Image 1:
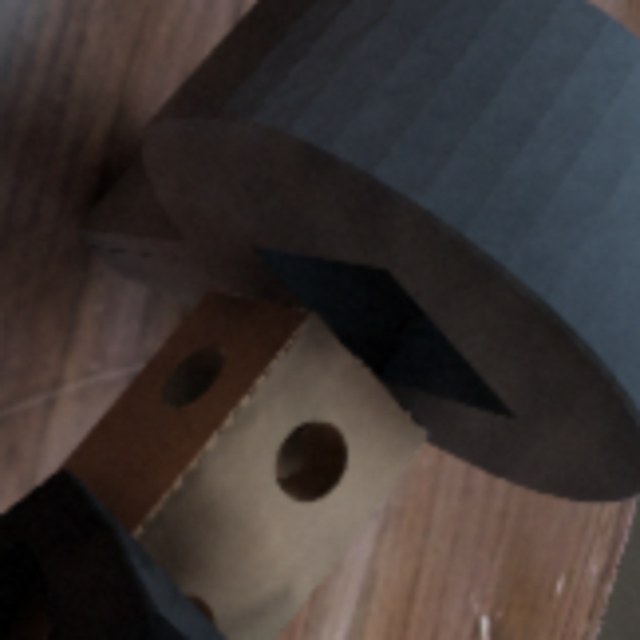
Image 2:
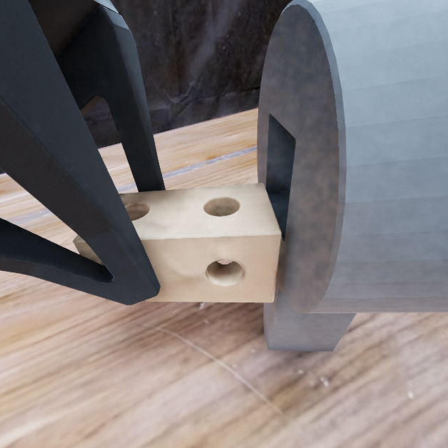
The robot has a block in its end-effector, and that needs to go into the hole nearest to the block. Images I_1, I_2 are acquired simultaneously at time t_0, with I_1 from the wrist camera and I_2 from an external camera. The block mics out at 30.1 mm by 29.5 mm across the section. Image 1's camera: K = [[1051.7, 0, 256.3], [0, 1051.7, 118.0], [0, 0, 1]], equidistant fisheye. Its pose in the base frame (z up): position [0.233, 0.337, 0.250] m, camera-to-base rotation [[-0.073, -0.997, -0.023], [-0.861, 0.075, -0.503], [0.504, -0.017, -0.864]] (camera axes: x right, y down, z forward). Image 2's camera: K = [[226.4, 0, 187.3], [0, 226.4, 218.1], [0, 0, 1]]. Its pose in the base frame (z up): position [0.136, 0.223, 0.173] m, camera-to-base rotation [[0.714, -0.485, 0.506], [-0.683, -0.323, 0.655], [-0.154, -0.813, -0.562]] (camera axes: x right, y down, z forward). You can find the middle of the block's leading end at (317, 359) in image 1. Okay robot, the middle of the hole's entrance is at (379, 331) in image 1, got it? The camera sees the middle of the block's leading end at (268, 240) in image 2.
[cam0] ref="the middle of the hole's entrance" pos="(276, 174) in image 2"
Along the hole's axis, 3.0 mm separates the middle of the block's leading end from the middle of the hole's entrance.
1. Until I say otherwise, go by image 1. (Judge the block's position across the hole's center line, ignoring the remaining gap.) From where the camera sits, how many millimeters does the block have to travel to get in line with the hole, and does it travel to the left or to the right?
4.7 mm, to the right
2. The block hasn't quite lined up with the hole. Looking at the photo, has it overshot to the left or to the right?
It has overshot to the left.
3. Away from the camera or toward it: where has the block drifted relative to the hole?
Away from it
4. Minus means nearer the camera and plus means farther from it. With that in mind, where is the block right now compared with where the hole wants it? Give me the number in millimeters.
+21.6 mm
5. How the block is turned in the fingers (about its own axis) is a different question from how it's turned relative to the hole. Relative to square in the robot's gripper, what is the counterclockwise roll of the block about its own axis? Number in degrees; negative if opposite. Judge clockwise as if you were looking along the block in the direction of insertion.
-1
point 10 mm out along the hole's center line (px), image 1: (335, 389)
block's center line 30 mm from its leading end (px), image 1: (195, 513)
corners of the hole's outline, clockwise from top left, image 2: (269, 112), (296, 139), (284, 243), (265, 193)
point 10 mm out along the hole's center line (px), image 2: (244, 177)
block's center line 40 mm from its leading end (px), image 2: (157, 243)
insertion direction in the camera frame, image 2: [0.98, -0.07, -0.16]
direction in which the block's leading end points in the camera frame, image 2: [0.98, -0.05, -0.17]
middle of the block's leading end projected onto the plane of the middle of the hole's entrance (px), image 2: (277, 239)
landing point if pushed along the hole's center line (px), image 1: (329, 343)
